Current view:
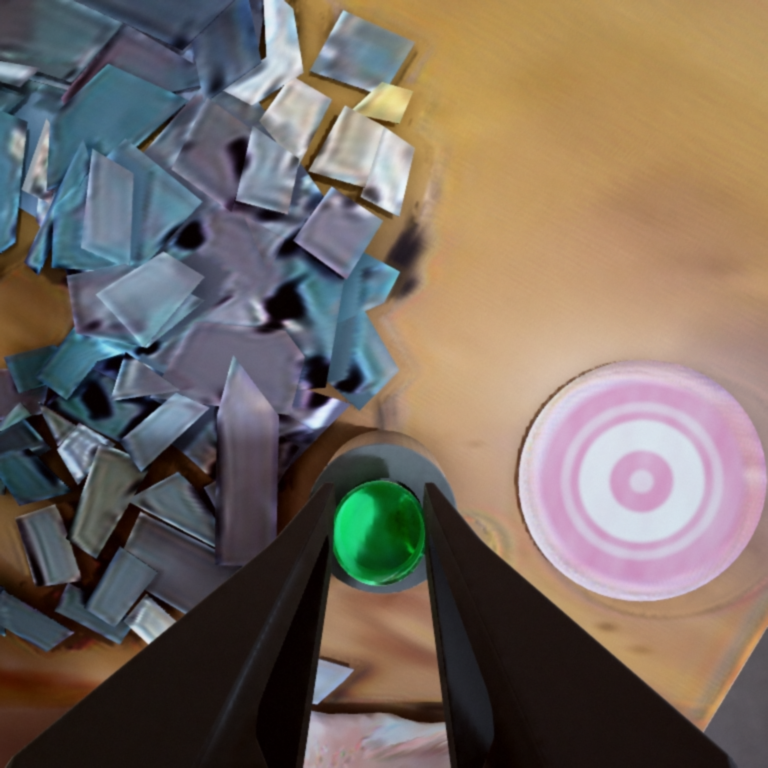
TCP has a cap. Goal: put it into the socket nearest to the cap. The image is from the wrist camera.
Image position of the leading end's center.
(380, 525)
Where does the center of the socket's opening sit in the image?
(381, 519)
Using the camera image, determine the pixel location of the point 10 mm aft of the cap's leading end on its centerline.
(379, 531)
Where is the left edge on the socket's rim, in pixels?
(339, 515)
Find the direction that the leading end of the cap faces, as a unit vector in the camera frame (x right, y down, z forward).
[0.02, 0.23, 0.97]
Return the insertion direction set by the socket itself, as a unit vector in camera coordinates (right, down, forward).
[0.03, -0.03, 1.00]
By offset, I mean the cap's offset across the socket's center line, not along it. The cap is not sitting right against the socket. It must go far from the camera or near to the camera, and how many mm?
Far from the camera, by 2.5 mm.
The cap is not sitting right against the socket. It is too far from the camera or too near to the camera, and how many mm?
Too near to the camera, by 2.5 mm.
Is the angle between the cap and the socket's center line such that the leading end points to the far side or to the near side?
Far side
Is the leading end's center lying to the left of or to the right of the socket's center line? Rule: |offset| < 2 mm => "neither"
neither
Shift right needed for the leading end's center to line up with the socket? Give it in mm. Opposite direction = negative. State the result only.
0.2
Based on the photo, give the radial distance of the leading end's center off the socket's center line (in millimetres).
2.5
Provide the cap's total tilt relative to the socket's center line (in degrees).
15.0
